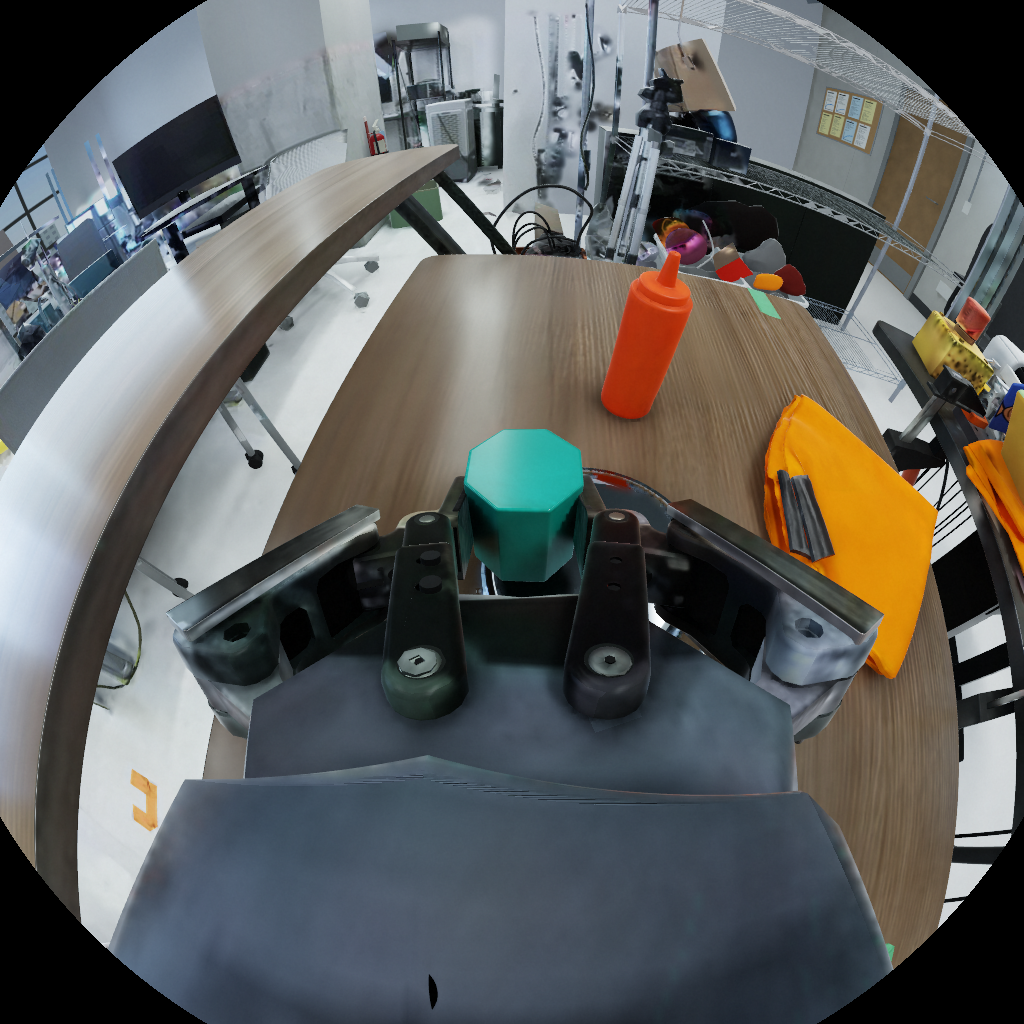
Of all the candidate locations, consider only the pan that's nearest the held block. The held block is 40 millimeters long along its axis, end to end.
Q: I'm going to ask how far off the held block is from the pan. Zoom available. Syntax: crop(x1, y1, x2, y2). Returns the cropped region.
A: crop(230, 250, 840, 860)
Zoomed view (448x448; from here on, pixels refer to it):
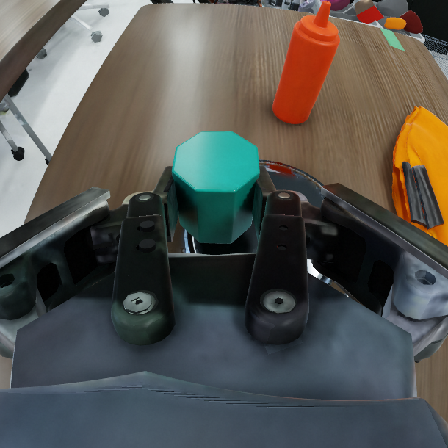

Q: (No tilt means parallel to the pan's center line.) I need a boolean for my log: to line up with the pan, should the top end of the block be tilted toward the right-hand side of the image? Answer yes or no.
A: yes

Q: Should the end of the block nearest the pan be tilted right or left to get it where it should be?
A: left

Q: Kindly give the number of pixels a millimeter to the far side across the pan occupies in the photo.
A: 1.5

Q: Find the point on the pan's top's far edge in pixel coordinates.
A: (278, 166)

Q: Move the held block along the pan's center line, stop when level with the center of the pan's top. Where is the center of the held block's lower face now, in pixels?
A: (216, 227)

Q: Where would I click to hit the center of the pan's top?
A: (269, 227)

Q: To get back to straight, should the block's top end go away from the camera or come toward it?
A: Toward

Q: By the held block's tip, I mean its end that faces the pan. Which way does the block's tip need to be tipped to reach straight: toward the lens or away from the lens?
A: Away from the lens, by 9°.

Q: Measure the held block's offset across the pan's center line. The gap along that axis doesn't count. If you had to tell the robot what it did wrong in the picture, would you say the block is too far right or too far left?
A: I'd say it's too far left.

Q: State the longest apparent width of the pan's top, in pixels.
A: 149 px

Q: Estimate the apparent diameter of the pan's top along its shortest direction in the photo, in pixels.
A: 134 px

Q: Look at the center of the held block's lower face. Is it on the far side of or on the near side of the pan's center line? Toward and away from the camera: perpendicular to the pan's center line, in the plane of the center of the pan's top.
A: Near side

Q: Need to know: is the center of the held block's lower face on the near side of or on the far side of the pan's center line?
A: Near side

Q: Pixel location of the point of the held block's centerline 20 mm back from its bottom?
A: (216, 188)

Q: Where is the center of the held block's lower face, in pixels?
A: (216, 213)

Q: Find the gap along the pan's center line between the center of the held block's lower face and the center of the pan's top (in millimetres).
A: 18.7 mm
